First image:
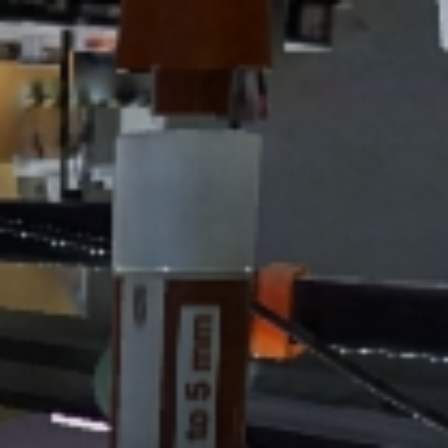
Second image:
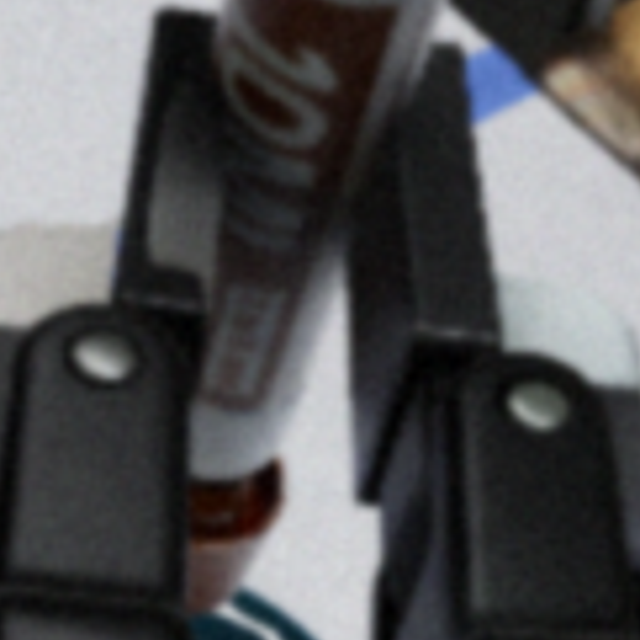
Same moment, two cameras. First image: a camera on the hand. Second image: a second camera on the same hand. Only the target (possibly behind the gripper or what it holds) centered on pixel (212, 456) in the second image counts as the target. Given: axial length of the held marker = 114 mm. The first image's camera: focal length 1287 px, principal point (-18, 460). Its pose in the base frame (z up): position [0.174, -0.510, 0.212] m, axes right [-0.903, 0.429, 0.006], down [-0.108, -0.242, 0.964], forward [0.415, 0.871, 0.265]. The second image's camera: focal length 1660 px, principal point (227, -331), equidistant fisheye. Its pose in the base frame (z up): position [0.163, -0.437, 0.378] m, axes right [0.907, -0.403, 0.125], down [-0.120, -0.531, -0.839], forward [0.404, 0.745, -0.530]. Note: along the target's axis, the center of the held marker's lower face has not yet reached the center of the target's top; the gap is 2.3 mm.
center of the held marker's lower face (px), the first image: (187, 134)
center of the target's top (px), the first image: (191, 115)
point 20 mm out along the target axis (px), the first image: (185, 282)
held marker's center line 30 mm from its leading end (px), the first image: (178, 375)
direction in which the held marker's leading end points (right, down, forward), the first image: [0.01, -0.98, -0.18]
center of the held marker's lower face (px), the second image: (213, 410)
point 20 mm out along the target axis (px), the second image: (235, 360)
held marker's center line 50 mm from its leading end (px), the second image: (287, 160)
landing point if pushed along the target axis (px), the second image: (210, 421)
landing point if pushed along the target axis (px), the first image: (188, 115)
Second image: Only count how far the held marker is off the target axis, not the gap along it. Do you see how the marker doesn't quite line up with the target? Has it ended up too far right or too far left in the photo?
It's ended up too far left.
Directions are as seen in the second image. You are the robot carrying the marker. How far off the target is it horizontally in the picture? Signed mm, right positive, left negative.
-1 mm
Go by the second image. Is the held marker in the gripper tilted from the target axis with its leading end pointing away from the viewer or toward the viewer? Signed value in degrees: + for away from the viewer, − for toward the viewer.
+5
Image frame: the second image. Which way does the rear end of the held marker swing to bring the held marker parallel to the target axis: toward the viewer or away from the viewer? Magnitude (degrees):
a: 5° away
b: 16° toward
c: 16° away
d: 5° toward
a
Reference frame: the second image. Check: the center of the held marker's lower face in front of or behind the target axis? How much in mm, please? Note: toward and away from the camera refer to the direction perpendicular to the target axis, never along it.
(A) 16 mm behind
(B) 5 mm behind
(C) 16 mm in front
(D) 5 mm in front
B
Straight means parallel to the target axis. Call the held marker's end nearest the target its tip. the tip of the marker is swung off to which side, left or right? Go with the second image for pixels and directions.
left
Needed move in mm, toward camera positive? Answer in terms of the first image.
5 mm
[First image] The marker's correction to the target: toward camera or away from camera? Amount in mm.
Toward camera, 5 mm.
